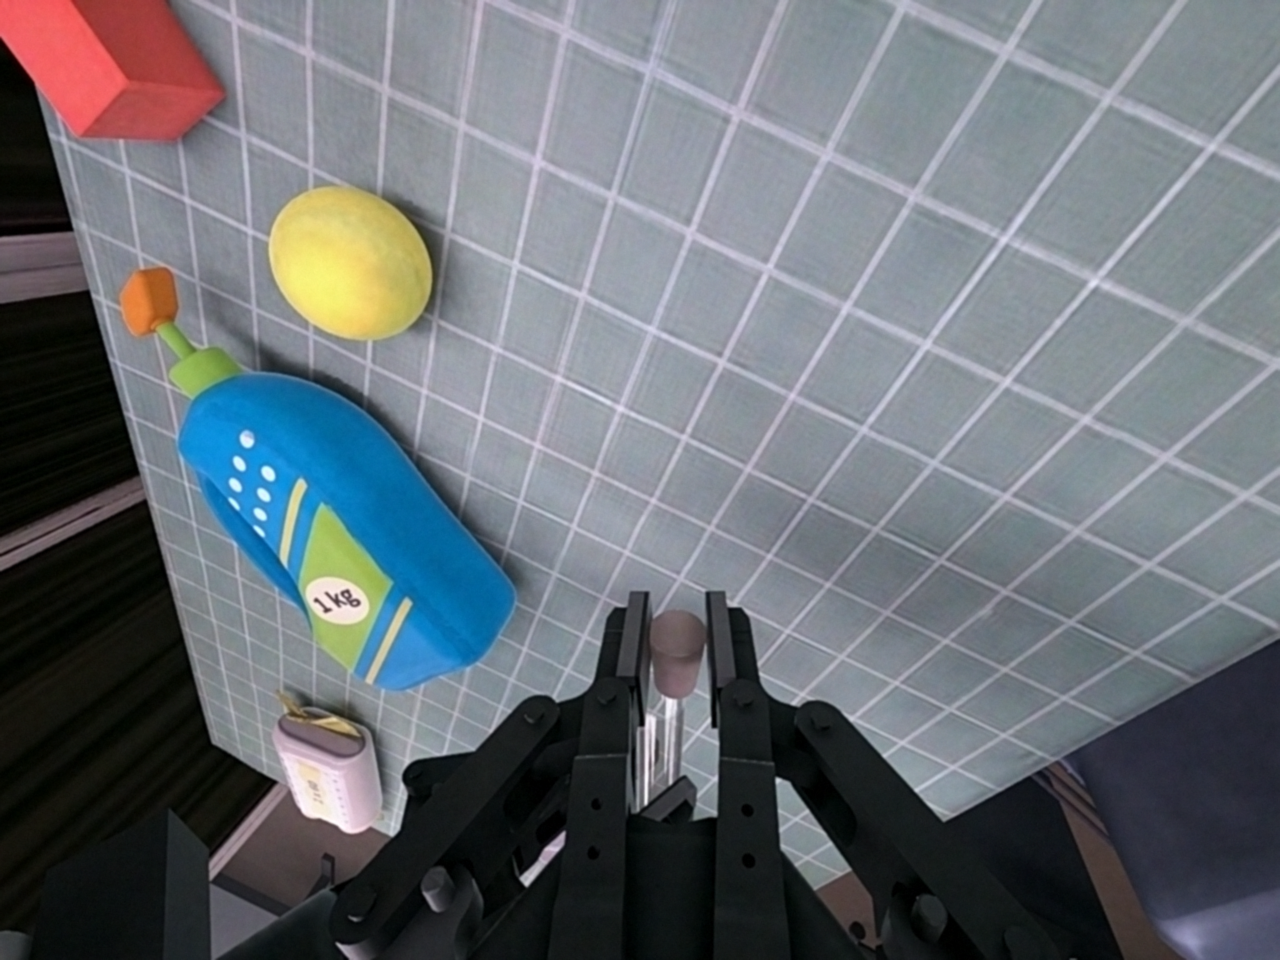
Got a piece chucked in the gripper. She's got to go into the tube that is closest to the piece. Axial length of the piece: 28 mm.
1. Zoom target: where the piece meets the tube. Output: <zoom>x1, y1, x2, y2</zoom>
<zoom>580, 620, 750, 790</zoom>
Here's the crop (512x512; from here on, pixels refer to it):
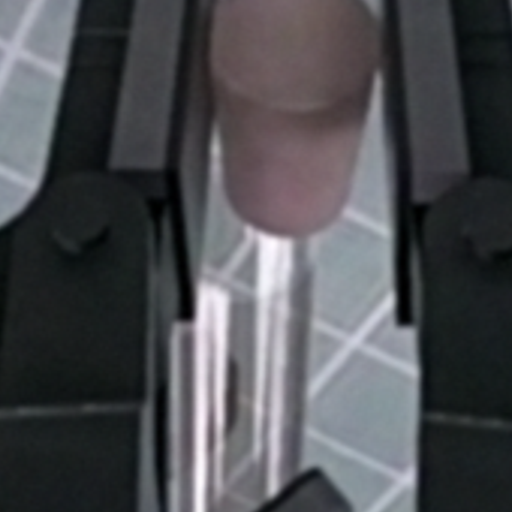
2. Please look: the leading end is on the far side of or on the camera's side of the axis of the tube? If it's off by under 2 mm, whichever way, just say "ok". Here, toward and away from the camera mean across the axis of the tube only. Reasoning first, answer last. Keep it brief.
Leading end at (286, 183), tube at (245, 226)
Gap along the axis ≈ 13.0 mm
Pushed straight in, it lands at (283, 250)
Its miss has a component of 21.1 px towards the camera
Scale that way ≈ 7.02 px/mm
Offset = 21.1 / 7.02 = 3.0 mm
Answer: Camera's side
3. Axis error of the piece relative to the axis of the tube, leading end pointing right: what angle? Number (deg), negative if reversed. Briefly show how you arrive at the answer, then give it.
Leading end at (286, 183)
20 mm back along its center line: (291, 77)
If it were straight, that would be at (292, 69)
The difference has a component of 0.3 px left
At about 8.83 px/mm, that's 0.3 / 8.83 = 0.0 mm
Its rear end leans asin(0.0 / 20) = 0° that way
Answer: 0
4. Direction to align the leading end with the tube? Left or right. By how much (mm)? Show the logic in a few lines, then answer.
Leading end at (286, 183), tube at (245, 226)
Gap along the axis ≈ 13.0 mm
Pushed straight in, it lands at (283, 250)
Its miss has a component of 38.7 px right
Scale that way ≈ 7.95 px/mm
Offset = 38.7 / 7.95 = 4.9 mm
Answer: 4.9 mm left
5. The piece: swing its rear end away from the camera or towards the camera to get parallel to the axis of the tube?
Away
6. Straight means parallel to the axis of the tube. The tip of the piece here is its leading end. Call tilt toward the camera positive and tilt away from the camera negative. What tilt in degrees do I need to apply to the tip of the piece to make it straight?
+3°
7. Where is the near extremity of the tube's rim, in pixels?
(242, 287)
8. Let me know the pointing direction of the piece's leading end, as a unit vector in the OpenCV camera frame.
[0.01, 0.82, 0.57]
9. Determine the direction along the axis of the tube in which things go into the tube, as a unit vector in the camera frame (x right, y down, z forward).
[0.00, 0.85, 0.52]
